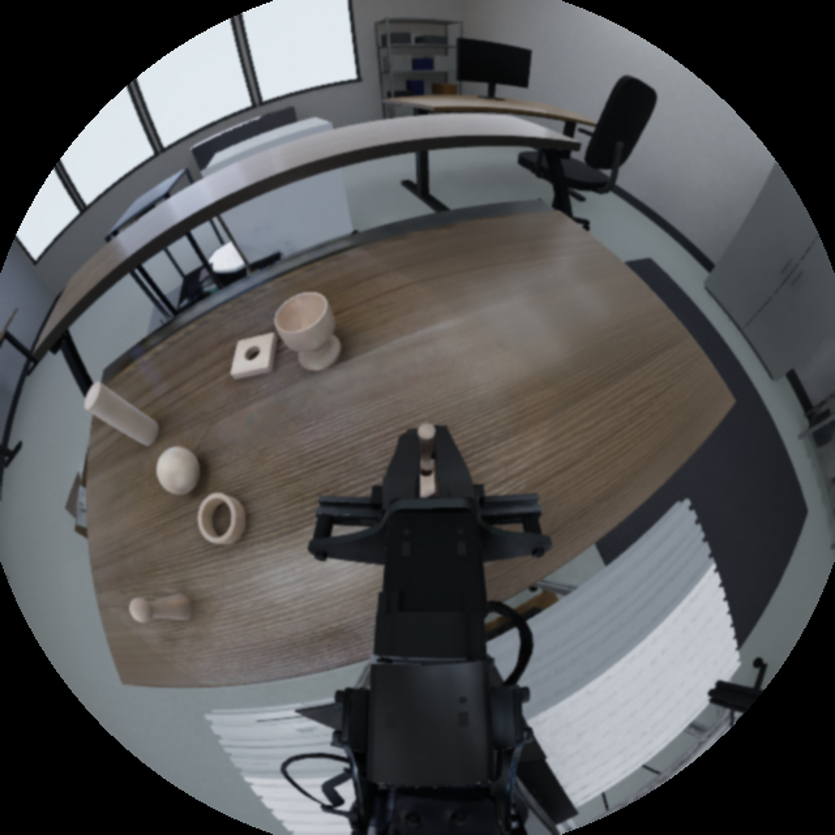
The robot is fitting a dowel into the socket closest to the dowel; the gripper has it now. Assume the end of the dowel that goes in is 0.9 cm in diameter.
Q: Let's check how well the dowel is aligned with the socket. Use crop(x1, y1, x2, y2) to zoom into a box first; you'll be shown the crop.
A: crop(370, 390, 510, 530)
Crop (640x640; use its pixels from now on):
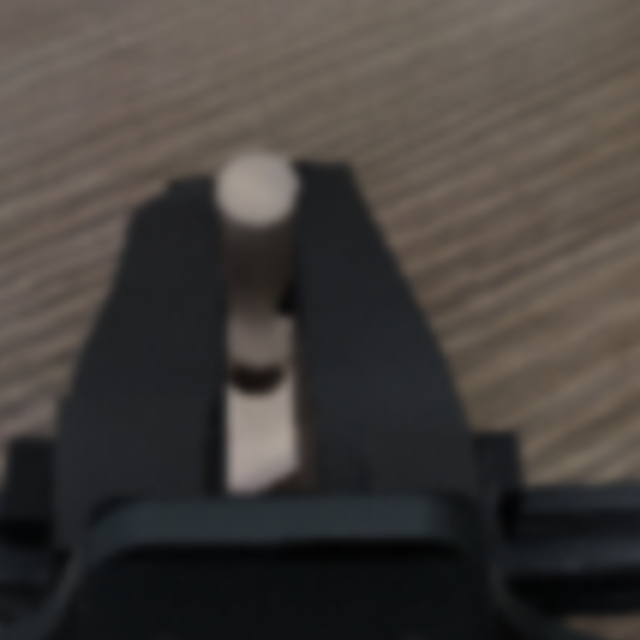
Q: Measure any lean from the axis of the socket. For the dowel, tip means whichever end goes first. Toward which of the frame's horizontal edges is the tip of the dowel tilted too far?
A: Toward the bottom edge
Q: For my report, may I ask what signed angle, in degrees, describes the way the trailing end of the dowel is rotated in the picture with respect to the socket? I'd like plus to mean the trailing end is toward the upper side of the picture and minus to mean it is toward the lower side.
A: +3°
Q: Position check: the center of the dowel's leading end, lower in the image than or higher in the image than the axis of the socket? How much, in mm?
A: lower, 0.2 mm
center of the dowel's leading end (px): (258, 337)
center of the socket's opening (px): (256, 363)
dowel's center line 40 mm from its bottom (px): (255, 219)
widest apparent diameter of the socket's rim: 67 px
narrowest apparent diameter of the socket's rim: 64 px
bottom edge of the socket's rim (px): (256, 396)
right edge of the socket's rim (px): (290, 362)
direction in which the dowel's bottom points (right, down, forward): [0.04, 0.47, 0.88]
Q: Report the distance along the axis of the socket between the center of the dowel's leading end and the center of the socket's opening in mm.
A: Unclear from nearly end-on: probably 7 to 29 mm. A look from the side would settle it.
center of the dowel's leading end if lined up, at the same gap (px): (255, 336)
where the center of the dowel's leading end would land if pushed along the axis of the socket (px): (259, 364)
